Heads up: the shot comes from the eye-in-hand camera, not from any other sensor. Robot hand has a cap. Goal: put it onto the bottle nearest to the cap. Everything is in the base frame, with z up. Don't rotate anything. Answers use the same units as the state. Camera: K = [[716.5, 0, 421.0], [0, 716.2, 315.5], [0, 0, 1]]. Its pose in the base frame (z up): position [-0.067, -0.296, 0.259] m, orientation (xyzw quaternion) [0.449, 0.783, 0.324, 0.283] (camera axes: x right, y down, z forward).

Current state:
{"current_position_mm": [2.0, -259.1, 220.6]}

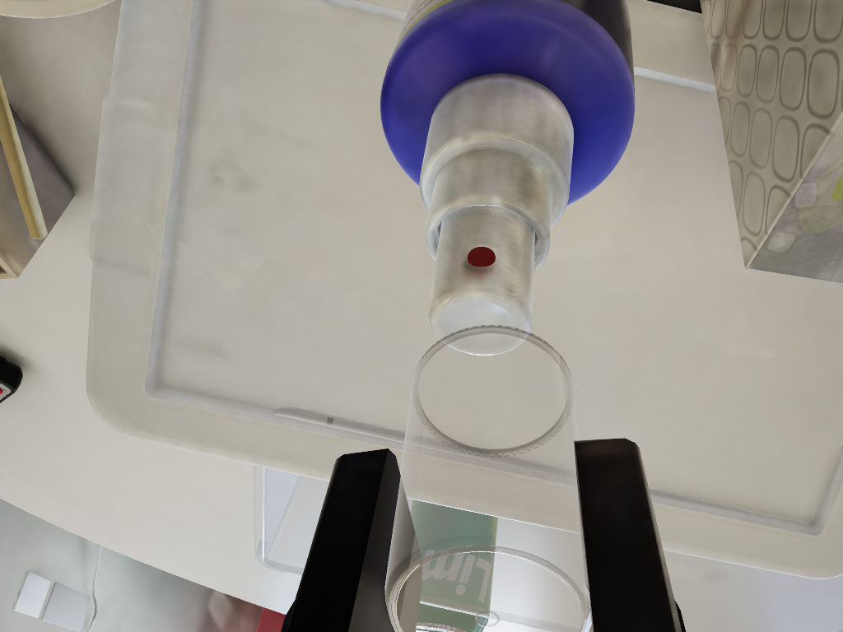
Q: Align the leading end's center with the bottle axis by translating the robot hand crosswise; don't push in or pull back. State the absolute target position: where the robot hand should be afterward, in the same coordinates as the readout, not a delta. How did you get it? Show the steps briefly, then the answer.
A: Now at [2.0, -259.1, 220.6]
Move by [1.5, -2.8, 0.0]
x: 2.0 + 1.5 = 3.5
y: -259.1 - 2.8 = -261.9
z: 220.6 + 0.0 = 220.6
Answer: [3.5, -261.9, 220.6]
